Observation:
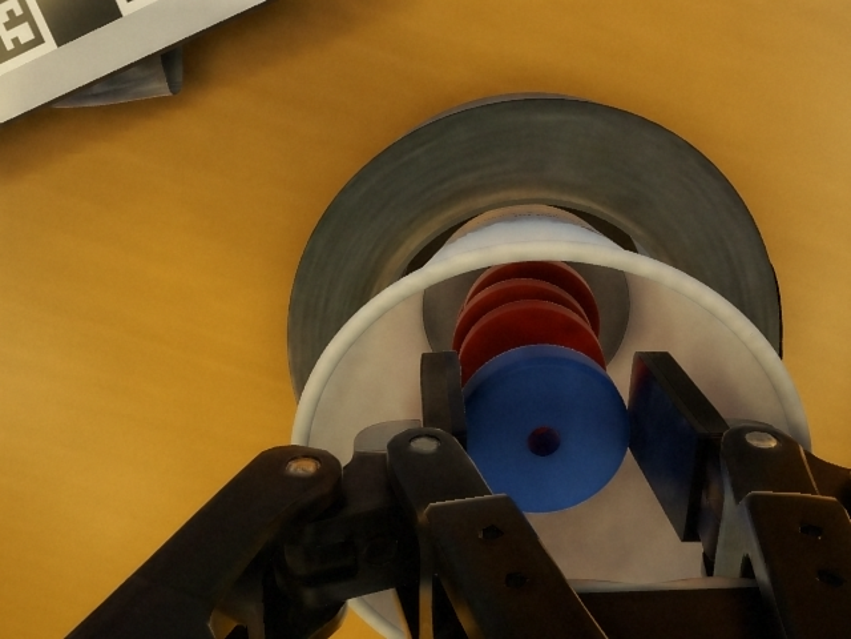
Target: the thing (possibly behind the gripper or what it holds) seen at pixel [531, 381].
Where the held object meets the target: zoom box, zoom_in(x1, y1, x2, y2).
zoom_in(340, 190, 690, 540)
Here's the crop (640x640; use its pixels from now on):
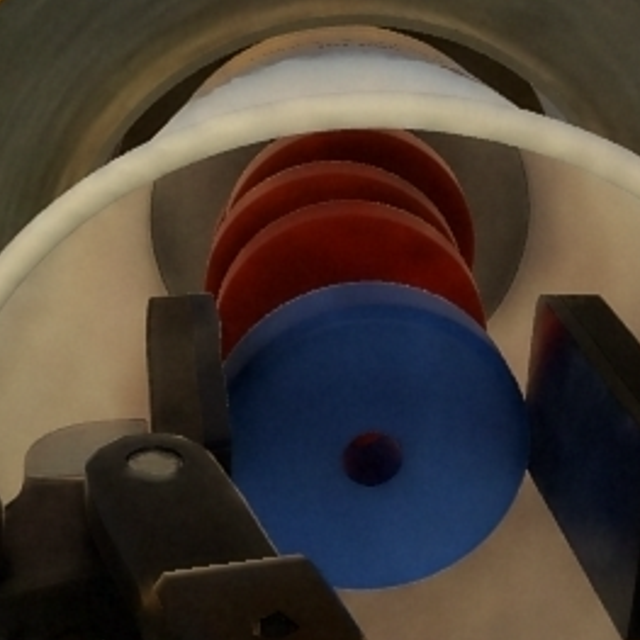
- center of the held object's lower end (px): (358, 418)
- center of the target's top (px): (349, 349)
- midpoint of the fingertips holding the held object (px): (366, 367)
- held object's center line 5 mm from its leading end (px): (365, 438)
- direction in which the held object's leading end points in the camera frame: [-0.03, -0.35, 0.94]
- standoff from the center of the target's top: 22 mm
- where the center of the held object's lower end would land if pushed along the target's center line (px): (350, 346)
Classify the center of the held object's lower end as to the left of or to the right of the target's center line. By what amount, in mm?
0 mm
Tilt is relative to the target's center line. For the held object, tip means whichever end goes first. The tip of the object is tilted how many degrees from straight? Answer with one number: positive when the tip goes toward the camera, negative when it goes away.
+3°
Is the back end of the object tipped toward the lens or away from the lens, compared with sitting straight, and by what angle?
Away from the lens, 3°
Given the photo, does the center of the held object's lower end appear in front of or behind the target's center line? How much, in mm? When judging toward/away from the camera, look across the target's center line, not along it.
0 mm
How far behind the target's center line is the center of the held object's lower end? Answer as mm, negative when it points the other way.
0
